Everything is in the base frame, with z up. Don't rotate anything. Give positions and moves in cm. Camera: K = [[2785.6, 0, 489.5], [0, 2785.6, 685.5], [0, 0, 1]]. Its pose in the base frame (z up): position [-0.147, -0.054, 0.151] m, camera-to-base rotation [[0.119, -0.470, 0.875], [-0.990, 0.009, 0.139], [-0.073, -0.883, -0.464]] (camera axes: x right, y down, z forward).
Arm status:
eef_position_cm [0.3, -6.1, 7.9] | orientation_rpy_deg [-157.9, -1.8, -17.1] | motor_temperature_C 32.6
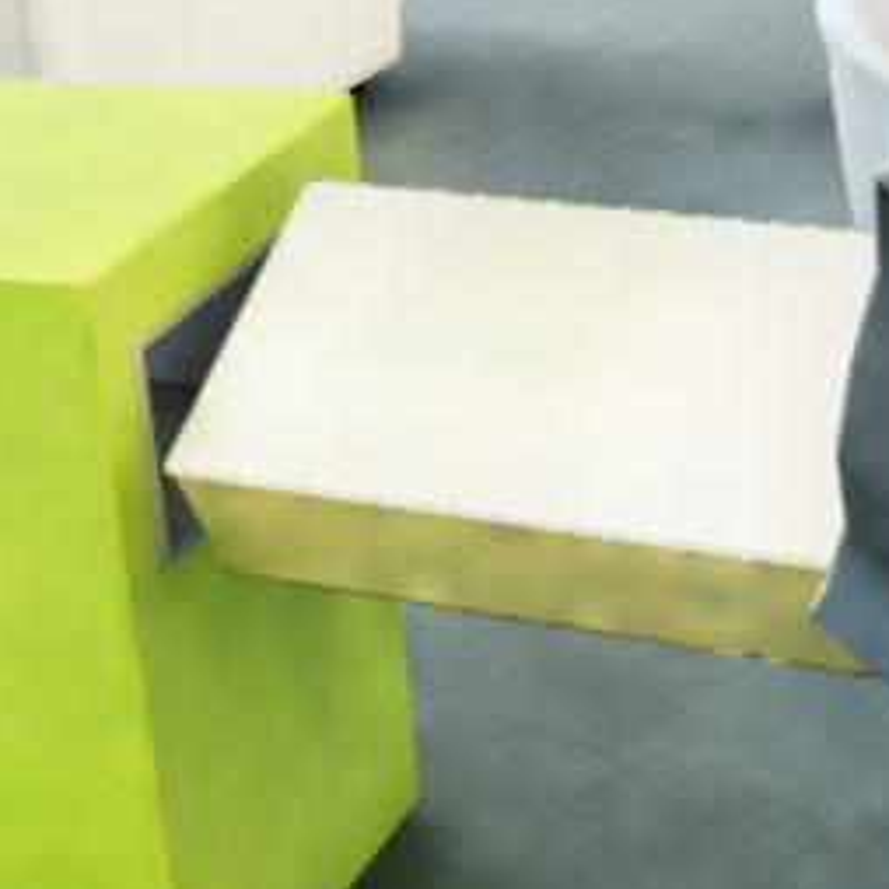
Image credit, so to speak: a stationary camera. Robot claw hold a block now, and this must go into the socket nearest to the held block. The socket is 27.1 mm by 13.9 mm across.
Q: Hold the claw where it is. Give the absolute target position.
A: [0.3, -6.1, 7.9]

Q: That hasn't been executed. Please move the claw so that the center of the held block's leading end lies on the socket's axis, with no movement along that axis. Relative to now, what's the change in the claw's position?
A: [0.4, -0.1, -0.2]
